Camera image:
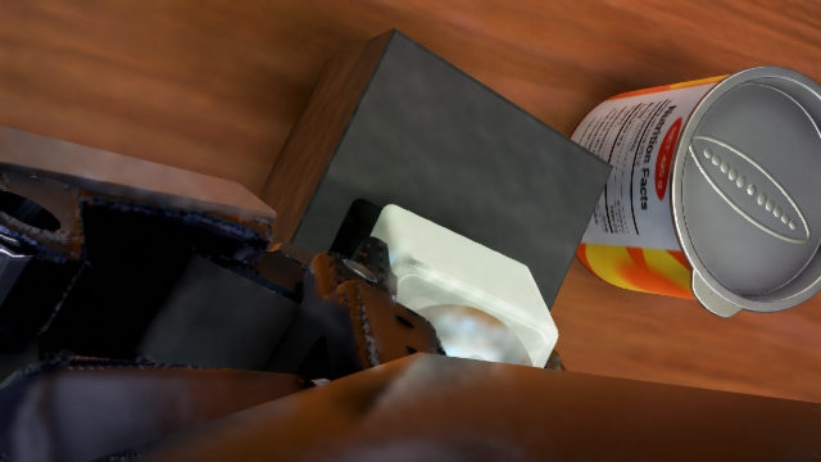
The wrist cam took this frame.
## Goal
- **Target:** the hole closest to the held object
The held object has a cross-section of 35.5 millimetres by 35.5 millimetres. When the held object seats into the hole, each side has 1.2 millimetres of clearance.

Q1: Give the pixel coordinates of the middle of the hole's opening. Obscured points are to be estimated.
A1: (390, 306)
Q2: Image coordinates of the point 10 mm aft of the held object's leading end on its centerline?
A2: (427, 316)
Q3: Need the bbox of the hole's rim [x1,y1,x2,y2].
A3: [281, 194, 490, 414]
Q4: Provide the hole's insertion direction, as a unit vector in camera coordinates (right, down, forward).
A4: [-0.39, -0.03, 0.92]
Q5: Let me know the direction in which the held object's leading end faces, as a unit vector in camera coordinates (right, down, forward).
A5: [-0.04, -0.11, 0.99]
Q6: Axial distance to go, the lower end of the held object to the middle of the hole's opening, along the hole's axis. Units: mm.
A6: 10 mm
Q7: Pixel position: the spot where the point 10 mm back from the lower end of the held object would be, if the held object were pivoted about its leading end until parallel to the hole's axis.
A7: (444, 312)
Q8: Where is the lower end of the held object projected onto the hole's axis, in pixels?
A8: (406, 311)
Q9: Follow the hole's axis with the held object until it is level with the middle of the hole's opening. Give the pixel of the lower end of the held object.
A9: (408, 302)
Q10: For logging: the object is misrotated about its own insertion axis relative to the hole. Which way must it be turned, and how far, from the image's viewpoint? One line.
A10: clockwise 2.9 degrees
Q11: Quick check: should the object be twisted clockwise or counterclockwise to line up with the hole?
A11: clockwise
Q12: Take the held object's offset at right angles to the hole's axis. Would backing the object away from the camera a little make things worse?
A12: Yes
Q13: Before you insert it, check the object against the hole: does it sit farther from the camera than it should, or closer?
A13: Farther
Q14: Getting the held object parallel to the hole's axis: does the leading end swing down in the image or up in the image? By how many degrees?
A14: Down, 9.8°
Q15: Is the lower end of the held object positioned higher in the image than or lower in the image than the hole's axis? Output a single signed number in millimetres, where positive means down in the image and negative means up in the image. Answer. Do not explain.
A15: -2
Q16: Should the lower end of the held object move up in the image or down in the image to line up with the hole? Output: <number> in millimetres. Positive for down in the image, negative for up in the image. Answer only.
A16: 2
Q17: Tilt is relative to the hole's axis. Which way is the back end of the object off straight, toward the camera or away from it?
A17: Toward the camera, by 18.7°.
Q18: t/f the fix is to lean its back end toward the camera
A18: false
